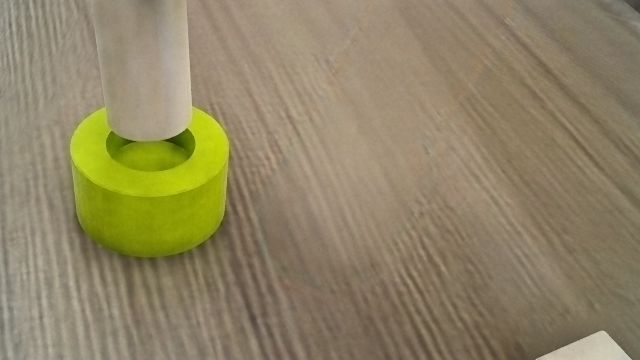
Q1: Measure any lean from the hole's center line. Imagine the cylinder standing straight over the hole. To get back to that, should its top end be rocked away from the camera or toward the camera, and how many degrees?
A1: Toward the camera, 4 degrees.
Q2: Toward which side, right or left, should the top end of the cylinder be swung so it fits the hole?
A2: right
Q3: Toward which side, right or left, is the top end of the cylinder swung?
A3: left
